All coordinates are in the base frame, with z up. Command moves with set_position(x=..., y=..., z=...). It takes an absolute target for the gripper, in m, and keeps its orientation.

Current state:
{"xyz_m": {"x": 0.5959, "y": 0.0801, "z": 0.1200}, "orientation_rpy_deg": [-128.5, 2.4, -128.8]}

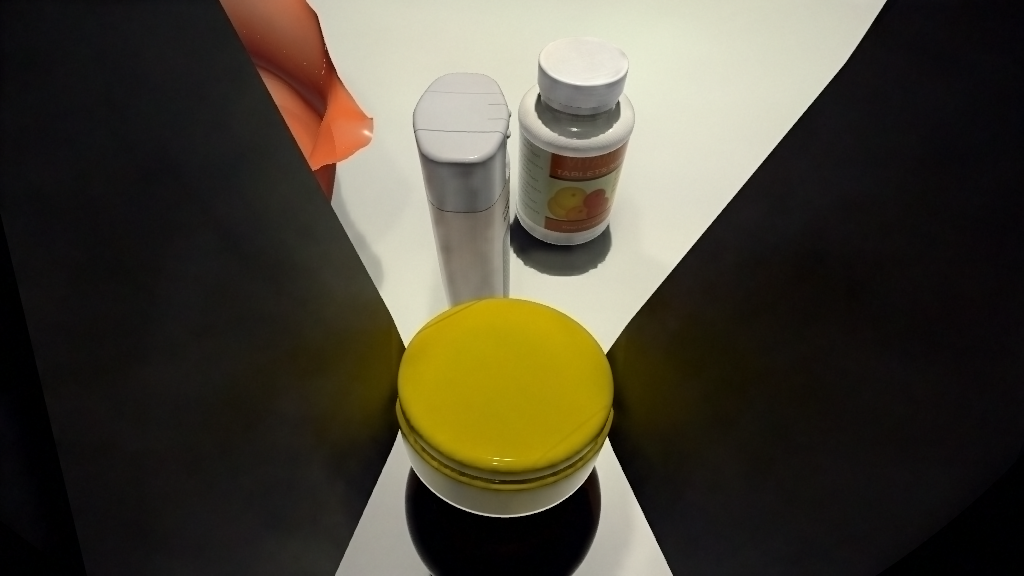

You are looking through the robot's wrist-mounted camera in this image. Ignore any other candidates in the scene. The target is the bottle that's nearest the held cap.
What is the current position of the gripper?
{"x": 0.5959, "y": 0.0801, "z": 0.1200}
